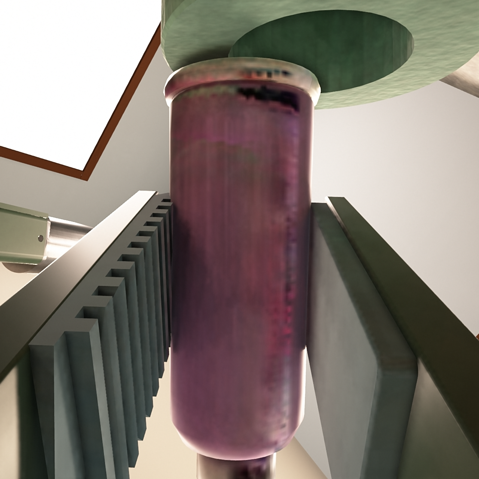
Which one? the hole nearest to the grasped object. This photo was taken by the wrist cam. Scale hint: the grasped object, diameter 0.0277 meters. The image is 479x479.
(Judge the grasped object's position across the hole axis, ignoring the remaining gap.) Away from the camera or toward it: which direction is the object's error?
Away from the camera.
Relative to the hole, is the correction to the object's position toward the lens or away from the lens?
Toward the lens
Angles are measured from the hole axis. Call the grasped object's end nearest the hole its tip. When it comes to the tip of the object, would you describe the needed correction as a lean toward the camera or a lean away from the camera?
Away
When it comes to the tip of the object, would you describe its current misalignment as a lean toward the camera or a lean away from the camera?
Toward
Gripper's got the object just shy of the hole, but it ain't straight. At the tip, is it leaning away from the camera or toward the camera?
Toward
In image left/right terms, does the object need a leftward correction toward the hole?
No
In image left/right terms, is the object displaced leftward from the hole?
Yes
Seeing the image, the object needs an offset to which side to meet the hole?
The right
